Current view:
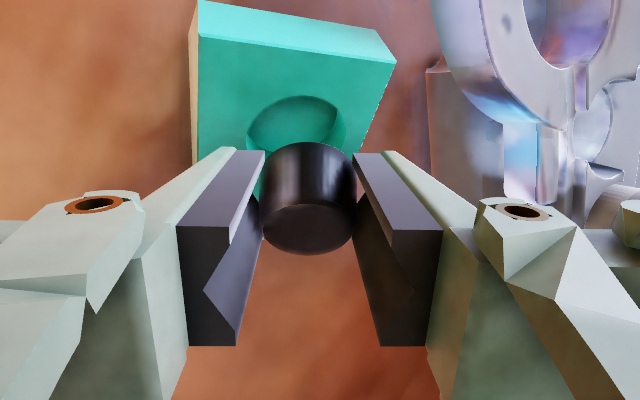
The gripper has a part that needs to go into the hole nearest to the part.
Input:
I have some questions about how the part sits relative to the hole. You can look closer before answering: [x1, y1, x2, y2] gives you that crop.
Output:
[210, 70, 420, 280]
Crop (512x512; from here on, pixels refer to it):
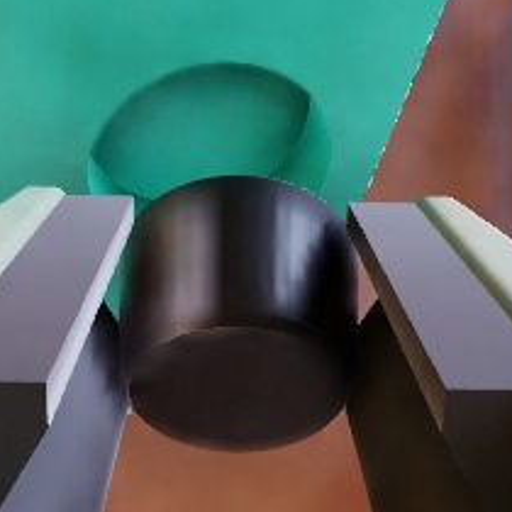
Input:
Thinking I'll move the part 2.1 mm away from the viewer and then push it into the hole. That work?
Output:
Not yet. That move goes the wrong way. Swing the part's tail end 11.5° to the right, pivoting on its leading end. Shift the part 2.1 mm toward the viewer. Then push it straight in.
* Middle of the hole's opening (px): (212, 169)
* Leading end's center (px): (239, 263)
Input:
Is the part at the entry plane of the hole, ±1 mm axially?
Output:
No
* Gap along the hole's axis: 15.6 mm
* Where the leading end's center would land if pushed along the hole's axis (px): (216, 180)
